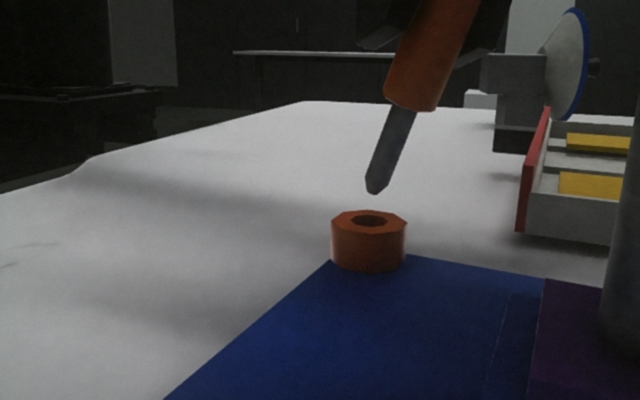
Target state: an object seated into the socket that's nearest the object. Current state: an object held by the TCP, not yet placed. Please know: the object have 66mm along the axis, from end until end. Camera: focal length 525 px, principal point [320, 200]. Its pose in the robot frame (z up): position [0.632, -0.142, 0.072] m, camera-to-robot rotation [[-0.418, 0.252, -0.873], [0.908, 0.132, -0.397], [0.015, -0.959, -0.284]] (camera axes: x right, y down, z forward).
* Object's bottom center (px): [371, 192]
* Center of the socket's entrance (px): [369, 220]
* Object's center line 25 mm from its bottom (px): [403, 111]
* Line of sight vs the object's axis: 66 deg

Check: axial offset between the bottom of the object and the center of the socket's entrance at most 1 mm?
No
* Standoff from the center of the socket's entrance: 7.5 mm
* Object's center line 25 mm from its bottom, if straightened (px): [375, 103]
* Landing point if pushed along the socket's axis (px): [370, 217]
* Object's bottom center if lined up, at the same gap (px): [370, 195]

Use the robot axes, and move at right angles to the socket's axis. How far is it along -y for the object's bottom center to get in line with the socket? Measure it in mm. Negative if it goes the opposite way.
-0.6

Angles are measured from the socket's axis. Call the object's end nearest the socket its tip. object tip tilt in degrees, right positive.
-17

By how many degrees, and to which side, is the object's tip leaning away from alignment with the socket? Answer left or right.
17 degrees, left

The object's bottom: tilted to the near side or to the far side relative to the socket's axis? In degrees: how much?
10 deg to the far side

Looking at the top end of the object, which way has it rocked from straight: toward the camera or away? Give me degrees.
Toward the camera, 10°

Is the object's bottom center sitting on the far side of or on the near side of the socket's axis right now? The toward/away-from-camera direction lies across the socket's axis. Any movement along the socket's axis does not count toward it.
Far side

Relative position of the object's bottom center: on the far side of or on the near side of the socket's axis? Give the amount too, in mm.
2.9 mm to the far side

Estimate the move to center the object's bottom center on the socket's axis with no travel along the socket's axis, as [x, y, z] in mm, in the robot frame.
[2.8, 0.6, 0.0]

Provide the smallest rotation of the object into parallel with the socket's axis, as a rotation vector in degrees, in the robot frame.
[19, -3, 0]
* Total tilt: 20 deg
